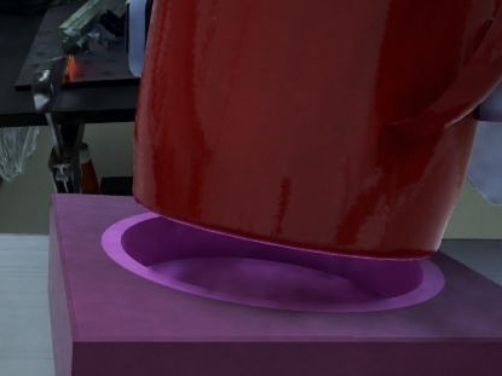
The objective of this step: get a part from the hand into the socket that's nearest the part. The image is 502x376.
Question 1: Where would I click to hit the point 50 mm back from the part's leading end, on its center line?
(317,25)
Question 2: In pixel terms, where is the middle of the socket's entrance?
(268,249)
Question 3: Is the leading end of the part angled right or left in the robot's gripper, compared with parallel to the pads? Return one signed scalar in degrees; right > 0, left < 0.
-1
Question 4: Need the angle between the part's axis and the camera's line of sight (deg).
83 deg
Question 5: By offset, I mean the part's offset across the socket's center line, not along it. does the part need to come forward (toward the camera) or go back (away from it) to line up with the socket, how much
back, 10.9 mm
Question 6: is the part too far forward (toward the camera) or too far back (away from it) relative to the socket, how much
too far forward, 10.9 mm
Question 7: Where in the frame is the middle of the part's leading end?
(278,227)
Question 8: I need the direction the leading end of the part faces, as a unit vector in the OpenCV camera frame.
[-0.17, 0.96, 0.22]
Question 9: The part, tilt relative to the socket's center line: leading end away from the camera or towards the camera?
towards
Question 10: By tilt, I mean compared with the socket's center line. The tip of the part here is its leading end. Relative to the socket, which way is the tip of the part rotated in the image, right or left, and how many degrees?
Left, 3 degrees
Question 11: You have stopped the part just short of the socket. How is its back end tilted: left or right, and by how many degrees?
Right, 3°
